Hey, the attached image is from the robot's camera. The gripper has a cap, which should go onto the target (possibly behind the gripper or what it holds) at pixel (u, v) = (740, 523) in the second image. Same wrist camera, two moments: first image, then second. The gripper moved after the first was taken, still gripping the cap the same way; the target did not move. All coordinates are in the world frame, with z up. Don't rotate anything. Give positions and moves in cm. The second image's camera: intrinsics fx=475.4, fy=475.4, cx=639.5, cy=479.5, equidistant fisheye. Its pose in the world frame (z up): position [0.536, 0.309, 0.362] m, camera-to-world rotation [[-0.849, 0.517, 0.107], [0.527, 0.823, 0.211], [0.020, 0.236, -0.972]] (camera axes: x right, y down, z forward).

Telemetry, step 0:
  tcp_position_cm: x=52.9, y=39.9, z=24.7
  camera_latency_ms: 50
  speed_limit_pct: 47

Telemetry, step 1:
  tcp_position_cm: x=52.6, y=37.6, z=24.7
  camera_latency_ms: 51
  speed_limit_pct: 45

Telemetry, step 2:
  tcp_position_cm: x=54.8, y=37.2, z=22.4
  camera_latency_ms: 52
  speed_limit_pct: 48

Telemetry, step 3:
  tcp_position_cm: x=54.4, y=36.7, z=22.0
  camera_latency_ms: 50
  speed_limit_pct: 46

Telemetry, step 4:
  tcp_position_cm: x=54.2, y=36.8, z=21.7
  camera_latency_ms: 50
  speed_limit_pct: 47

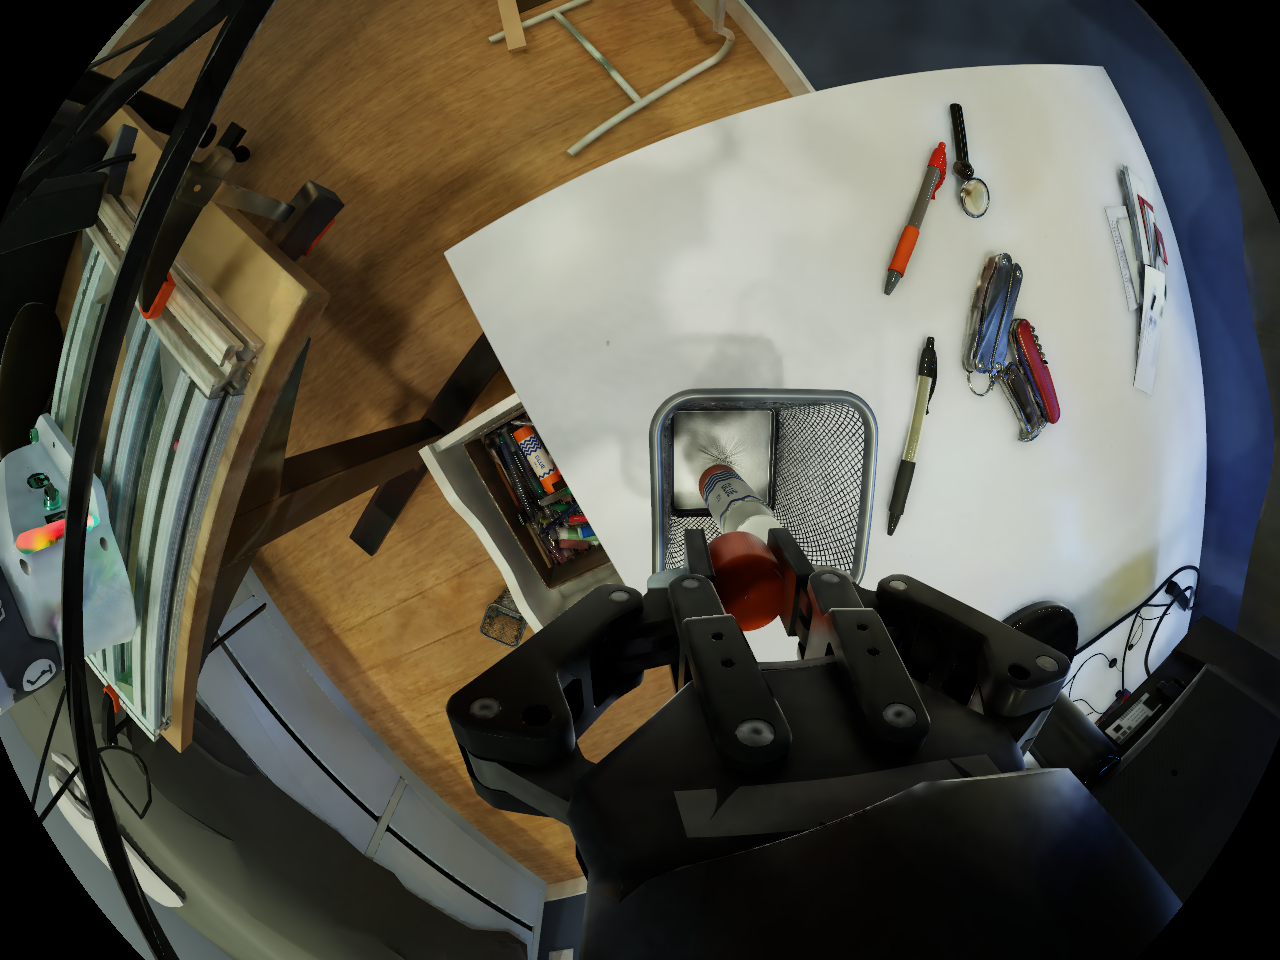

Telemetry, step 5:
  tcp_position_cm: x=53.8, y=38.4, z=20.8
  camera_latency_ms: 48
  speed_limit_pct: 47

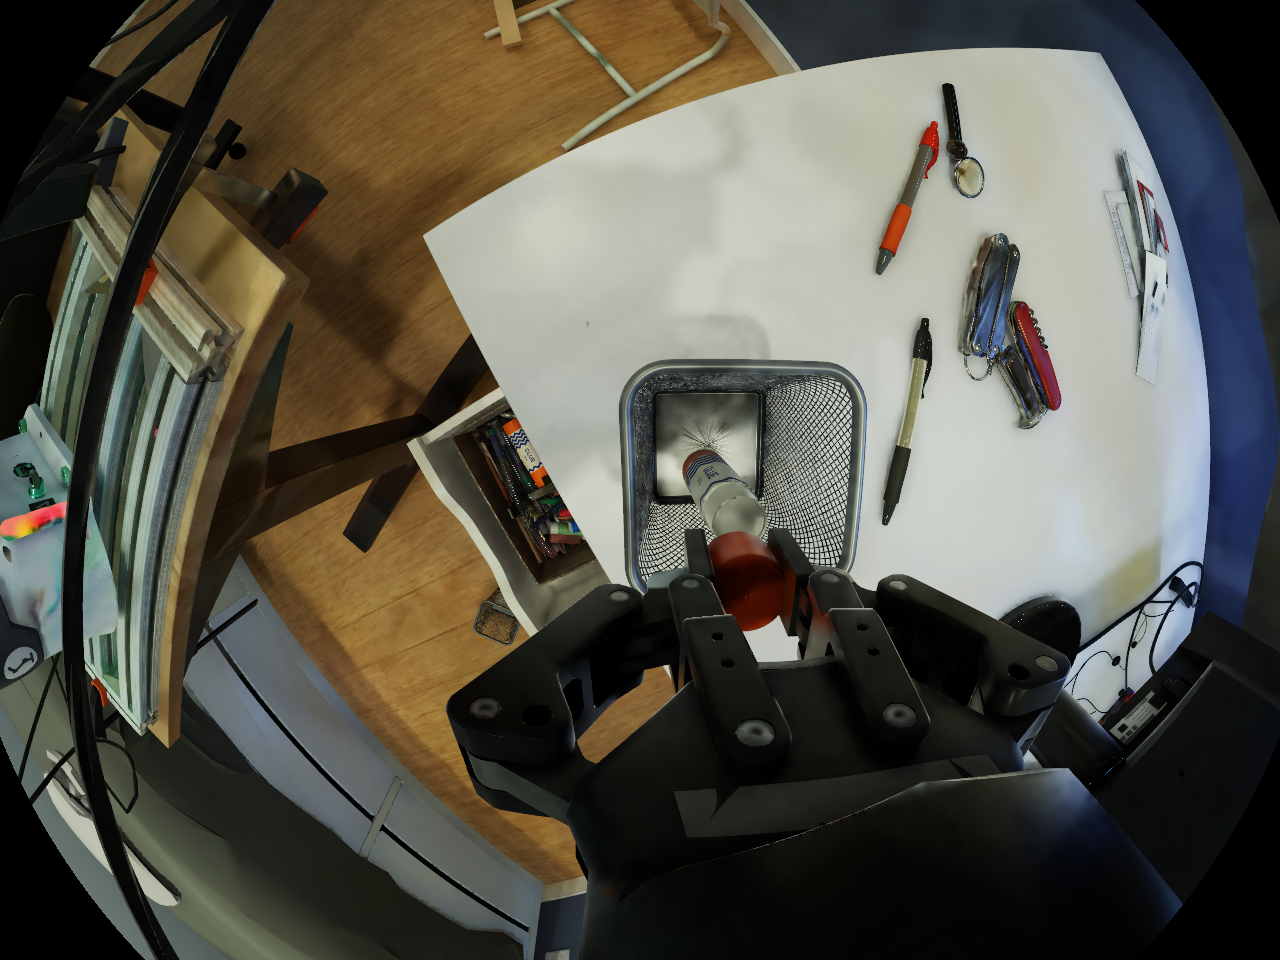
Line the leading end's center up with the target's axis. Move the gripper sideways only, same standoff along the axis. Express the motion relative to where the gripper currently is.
x=-1.0, y=-0.2, z=0.0

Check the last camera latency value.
48 ms
